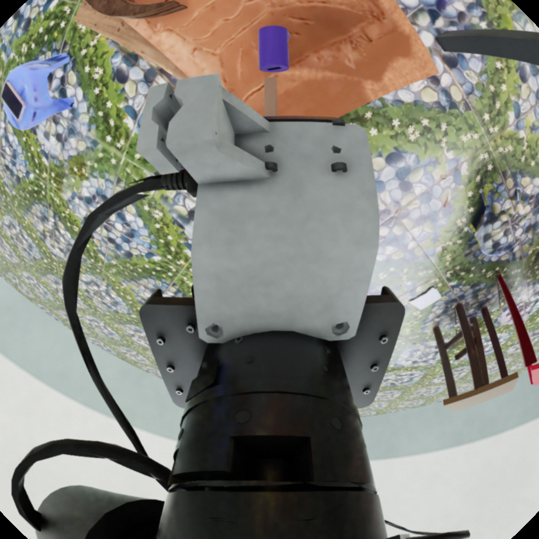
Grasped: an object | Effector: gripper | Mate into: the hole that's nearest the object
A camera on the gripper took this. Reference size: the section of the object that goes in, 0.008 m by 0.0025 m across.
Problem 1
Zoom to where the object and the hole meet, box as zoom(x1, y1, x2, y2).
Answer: zoom(220, 30, 320, 130)
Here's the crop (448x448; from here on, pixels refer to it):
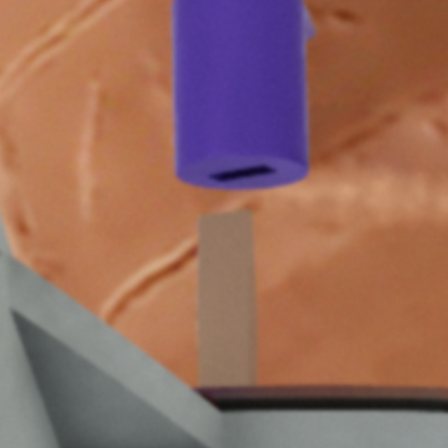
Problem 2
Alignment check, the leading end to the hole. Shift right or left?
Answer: Right
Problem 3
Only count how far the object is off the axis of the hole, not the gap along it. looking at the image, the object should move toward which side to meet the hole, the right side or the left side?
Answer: the right side
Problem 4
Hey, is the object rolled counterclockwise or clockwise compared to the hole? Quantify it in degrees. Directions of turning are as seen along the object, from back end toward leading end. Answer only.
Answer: Clockwise, 4°
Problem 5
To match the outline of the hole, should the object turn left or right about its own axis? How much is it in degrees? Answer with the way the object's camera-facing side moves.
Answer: Left, 4°
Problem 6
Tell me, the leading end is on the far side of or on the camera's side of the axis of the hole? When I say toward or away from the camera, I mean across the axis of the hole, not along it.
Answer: Camera's side
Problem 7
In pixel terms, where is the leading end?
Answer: (224, 213)
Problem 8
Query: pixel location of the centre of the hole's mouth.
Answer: (242, 173)
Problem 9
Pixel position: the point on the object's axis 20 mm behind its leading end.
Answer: (227, 350)
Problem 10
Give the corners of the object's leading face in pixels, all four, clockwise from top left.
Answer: (196, 216), (250, 208), (253, 209), (200, 217)
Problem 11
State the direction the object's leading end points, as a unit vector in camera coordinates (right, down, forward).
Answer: [-0.02, -0.88, -0.48]
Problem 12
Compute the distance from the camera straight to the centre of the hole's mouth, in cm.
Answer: 16.7 cm
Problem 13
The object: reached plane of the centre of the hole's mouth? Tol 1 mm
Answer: No
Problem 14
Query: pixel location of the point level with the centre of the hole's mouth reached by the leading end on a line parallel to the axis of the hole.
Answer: (223, 166)
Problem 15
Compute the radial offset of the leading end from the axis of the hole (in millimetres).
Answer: 5 mm
